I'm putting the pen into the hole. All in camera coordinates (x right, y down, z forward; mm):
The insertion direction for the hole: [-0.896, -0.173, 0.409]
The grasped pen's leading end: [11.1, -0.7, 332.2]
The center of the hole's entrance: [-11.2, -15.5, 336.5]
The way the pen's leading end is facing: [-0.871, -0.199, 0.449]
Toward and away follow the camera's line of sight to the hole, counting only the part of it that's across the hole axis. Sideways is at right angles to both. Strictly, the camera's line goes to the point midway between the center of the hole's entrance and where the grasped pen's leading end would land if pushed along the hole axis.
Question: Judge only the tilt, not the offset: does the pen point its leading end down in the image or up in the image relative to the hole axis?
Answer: Up
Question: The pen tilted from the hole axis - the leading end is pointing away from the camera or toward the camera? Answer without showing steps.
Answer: Away
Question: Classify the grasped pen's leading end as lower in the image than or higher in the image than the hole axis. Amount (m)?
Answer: Lower, 0.0105 m
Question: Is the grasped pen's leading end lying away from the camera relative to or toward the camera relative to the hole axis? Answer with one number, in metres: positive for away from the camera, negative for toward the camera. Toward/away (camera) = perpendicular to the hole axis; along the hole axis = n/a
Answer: 0.0060
